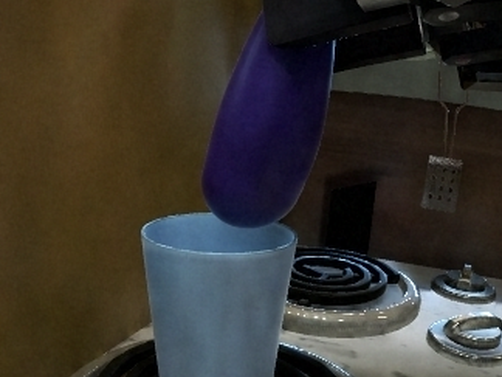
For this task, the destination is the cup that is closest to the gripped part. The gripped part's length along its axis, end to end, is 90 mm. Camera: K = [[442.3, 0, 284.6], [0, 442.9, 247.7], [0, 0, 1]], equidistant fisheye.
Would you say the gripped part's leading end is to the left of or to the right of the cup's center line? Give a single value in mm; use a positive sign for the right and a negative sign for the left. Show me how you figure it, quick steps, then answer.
Leading end at (237, 226), cup at (219, 230)
Gap along the axis ≈ 2.0 mm
Pushed straight in, it lands at (237, 232)
Its miss has a component of 17.9 px to the right
Scale that way ≈ 3.26 px/mm
Offset = 17.9 / 3.26 = 5.5 mm
Answer: 5.5
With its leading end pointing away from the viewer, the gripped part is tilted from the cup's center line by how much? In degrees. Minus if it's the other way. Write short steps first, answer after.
If it were straight, the gripped part would be seen about 76° from end-on
It's seen about 73° from end-on
Its top leans 76 - 73 = 3° toward the viewer, so its leading end points away from the viewer
Answer: 3
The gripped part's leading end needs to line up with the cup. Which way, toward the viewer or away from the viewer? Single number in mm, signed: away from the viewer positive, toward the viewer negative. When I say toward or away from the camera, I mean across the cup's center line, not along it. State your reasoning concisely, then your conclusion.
Leading end at (237, 226), cup at (219, 230)
Gap along the axis ≈ 2.0 mm
Pushed straight in, it lands at (237, 232)
Its miss has a component of 1.5 px toward the viewer
Scale that way ≈ 0.82 px/mm
Offset = 1.5 / 0.82 = 1.8 mm
Answer: 1.8
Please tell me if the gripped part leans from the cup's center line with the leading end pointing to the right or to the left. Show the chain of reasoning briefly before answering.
Leading end at (237, 226)
50 mm back along its center line: (283, 63)
If it were straight, that would be at (248, 58)
The difference has a component of 34.4 px to the right
At about 3.49 px/mm, that's 34.4 / 3.49 = 9.9 mm
Its top leans asin(9.9 / 50) = 11° that way, so its leading end points to the left
Answer: left
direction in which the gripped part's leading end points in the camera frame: [-0.28, 0.91, 0.31]
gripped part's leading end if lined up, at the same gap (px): (220, 223)
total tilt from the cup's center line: 12 degrees
